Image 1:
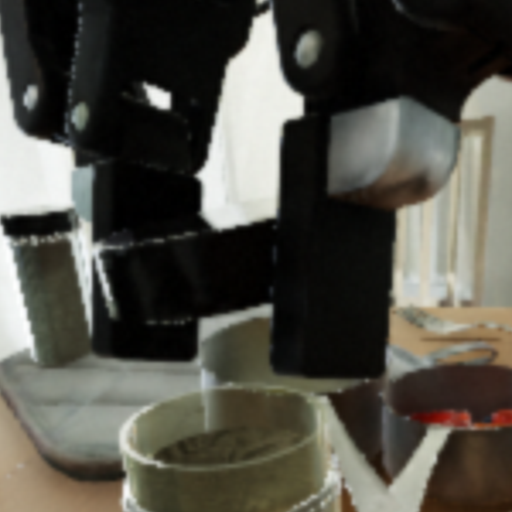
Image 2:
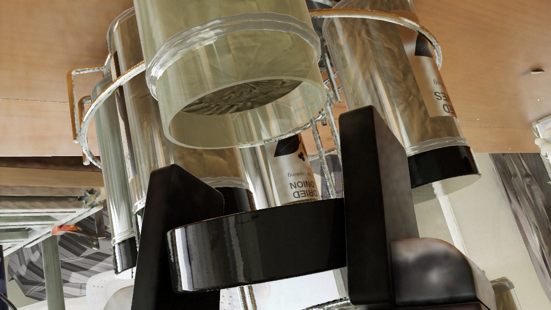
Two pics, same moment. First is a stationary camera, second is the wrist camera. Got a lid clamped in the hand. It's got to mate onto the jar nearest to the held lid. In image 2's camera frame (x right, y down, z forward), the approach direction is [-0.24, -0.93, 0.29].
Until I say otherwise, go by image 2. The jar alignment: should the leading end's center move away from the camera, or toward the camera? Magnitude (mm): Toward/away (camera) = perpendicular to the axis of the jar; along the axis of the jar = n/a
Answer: Away, 5 mm
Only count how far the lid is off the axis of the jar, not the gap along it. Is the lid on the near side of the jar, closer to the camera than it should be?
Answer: Yes
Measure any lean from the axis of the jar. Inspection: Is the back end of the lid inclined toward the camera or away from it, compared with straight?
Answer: The back end is inclined 6.0° away from the camera.
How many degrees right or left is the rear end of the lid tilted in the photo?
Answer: 4.1° left.
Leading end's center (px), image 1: (235, 285)
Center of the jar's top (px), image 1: (224, 421)
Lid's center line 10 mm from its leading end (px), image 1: (222, 229)
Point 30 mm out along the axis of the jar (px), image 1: (204, 266)
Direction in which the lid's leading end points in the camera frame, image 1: [0.19, 0.90, 0.39]
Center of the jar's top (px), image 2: (246, 117)
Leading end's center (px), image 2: (270, 216)
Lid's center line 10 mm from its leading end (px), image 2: (278, 262)
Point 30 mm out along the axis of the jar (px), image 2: (276, 238)
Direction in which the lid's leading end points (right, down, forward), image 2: [-0.17, -0.97, 0.19]
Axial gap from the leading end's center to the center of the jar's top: 26 mm
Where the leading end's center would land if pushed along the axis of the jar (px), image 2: (244, 109)
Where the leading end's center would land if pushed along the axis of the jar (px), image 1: (249, 416)
